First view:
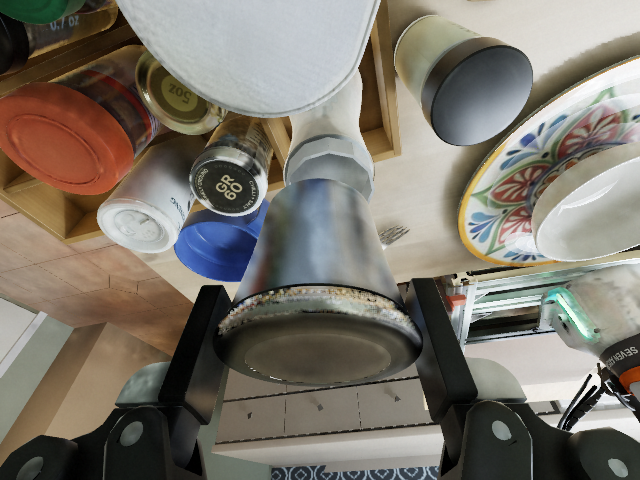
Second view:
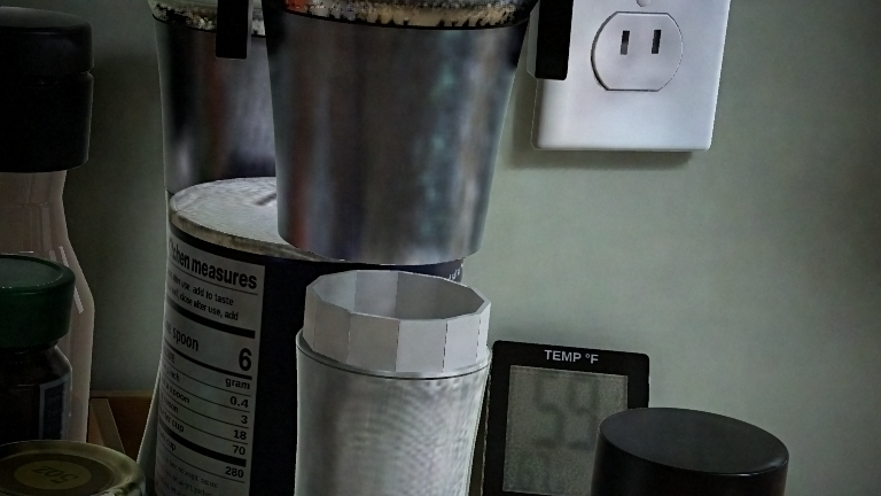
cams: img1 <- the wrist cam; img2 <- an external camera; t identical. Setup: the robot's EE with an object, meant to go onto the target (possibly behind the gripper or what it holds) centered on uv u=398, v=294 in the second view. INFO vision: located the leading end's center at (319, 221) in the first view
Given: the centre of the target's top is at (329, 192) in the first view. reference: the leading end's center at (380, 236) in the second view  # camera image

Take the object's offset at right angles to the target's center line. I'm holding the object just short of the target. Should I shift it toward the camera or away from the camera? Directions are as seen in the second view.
I should shift it away from the camera.
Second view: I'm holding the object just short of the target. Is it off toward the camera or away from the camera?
It's off toward the camera.
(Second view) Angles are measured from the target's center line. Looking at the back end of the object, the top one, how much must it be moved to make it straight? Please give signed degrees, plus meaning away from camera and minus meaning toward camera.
+2°
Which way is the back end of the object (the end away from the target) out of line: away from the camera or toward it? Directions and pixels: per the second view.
Toward it
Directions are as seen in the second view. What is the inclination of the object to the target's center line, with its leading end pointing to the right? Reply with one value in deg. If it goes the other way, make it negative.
1
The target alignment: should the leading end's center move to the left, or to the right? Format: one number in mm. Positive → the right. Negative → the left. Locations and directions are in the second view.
5.5
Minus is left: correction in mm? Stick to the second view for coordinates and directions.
5.5 mm
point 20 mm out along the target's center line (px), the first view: (331, 219)
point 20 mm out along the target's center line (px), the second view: (405, 212)
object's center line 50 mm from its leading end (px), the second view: (394, 23)
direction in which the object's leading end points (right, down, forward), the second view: [-0.07, 0.96, 0.27]
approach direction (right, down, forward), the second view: [-0.09, 0.97, 0.24]
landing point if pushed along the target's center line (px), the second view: (375, 298)
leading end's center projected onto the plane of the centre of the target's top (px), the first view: (318, 200)
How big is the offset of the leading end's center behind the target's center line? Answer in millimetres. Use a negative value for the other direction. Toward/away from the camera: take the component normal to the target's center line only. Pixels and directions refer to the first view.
5.1
